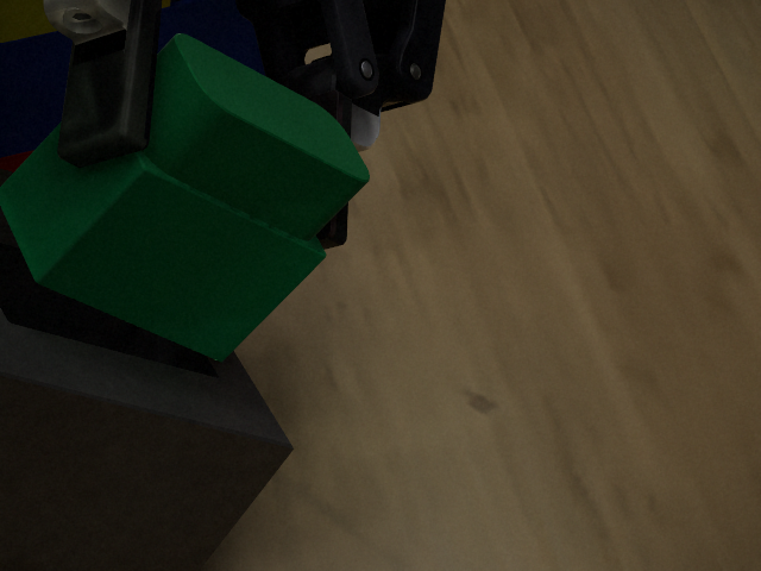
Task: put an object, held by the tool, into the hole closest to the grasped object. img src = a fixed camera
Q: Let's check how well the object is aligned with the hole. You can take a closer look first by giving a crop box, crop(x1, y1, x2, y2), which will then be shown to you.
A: crop(0, 0, 460, 460)
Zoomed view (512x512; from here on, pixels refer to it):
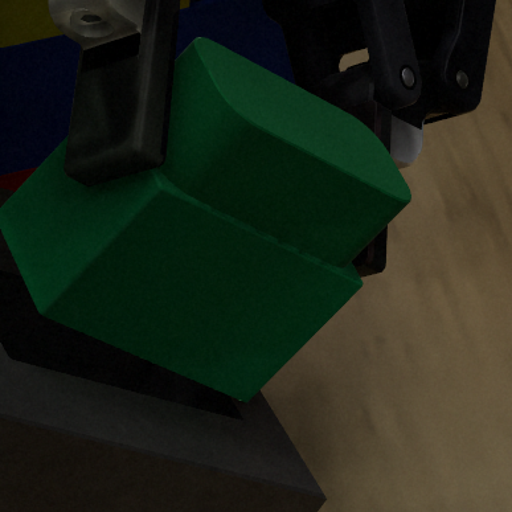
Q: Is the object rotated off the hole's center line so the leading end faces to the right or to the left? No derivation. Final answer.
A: Left
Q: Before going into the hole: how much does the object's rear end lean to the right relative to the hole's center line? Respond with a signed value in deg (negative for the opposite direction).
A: 7
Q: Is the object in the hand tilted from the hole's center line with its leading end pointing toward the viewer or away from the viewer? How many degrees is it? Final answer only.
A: Toward, 2°
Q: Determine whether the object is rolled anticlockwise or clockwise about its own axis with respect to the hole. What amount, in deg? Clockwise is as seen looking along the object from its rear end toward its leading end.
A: Clockwise, 1°
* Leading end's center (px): (122, 310)
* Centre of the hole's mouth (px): (101, 340)
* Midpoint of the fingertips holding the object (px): (228, 244)
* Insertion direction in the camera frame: [-0.57, 0.74, 0.35]
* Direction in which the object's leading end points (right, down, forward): [-0.67, 0.67, 0.31]
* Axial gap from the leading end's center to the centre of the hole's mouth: 9 mm
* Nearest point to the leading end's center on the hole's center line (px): (125, 307)
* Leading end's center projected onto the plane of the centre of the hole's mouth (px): (98, 343)
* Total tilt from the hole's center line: 7°
